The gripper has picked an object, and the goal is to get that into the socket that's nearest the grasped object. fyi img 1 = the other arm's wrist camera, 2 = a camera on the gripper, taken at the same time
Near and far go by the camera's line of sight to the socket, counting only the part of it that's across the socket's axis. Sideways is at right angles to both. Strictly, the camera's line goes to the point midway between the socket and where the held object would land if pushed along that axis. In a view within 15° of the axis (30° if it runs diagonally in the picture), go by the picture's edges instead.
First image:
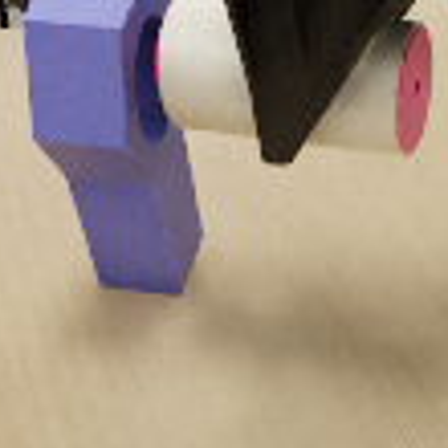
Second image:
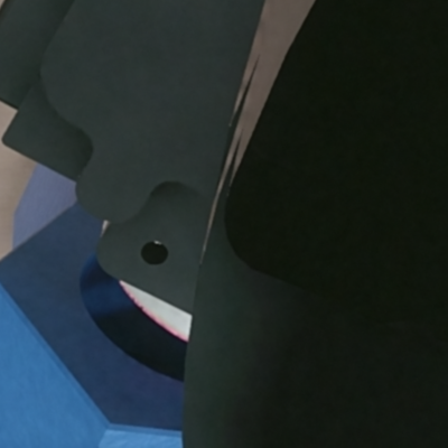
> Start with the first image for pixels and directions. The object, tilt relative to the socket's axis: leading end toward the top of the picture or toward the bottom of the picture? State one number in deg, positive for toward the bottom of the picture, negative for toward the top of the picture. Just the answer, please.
-1
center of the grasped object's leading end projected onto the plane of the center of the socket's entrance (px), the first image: (153, 61)
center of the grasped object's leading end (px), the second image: (206, 278)
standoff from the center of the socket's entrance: 11 mm
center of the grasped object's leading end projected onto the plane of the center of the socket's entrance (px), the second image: (181, 326)
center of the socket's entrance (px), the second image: (190, 307)
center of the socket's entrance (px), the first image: (154, 81)
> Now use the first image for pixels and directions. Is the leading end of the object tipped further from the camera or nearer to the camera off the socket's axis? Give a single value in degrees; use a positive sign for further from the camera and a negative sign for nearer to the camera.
6
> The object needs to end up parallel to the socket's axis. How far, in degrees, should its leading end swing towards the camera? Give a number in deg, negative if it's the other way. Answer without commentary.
6
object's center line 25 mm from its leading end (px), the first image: (236, 70)
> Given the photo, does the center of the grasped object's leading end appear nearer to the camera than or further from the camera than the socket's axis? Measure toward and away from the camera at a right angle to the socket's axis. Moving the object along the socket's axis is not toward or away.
nearer
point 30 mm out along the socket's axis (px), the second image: (256, 178)
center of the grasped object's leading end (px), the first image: (179, 63)
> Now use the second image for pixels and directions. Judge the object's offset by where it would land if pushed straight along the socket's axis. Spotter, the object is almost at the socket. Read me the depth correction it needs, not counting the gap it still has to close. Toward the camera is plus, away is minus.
-7 mm
